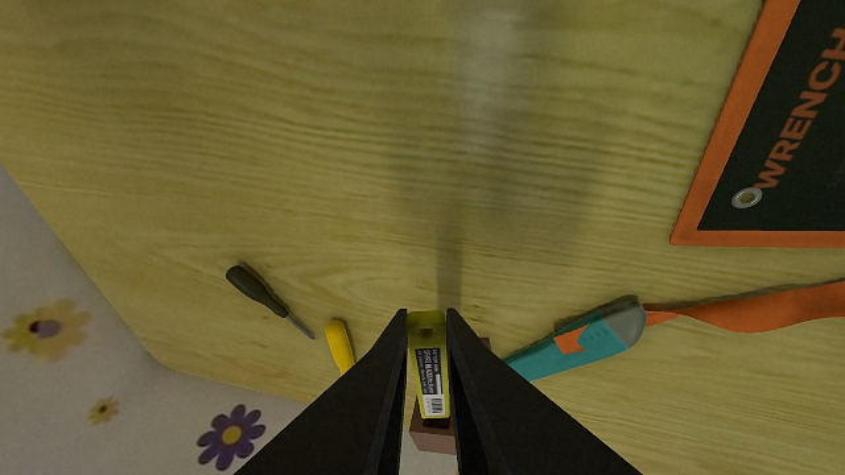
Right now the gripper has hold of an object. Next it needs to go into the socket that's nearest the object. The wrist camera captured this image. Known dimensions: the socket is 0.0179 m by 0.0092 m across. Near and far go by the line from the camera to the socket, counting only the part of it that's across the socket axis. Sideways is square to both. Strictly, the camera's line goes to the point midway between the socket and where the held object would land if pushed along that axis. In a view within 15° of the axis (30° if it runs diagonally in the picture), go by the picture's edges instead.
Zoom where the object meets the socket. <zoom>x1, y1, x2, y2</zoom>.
<zoom>370, 335, 510, 475</zoom>
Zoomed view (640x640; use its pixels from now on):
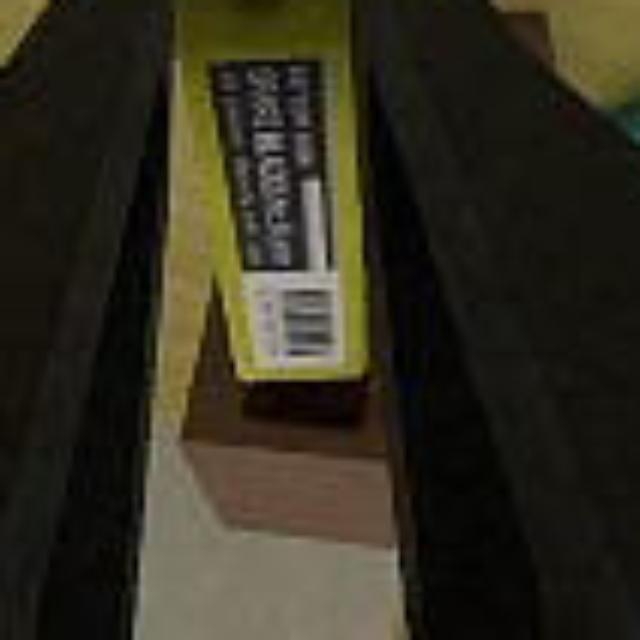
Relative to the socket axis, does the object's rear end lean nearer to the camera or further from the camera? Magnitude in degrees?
nearer, 13.9 degrees
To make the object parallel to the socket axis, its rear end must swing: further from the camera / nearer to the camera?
further
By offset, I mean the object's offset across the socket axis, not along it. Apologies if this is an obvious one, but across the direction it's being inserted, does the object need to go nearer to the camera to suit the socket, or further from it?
further
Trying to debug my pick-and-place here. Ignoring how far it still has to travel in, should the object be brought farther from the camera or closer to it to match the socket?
Farther
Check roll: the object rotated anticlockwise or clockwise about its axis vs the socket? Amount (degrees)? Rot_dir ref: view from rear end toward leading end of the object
anticlockwise, 11.0 degrees
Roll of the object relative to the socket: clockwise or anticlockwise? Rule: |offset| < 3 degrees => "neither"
anticlockwise
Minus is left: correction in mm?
-2 mm
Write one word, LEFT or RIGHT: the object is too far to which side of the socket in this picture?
RIGHT
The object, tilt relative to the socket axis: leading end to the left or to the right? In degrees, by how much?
left, 5.2 degrees
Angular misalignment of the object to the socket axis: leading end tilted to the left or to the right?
left
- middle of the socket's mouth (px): (306, 391)
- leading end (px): (300, 347)
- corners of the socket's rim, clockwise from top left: (252, 352), (371, 362), (363, 432), (240, 419)
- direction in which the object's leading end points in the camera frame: [0.07, 0.74, 0.67]
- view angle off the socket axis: 28.8 degrees
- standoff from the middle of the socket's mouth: 18 mm
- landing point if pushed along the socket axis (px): (328, 418)
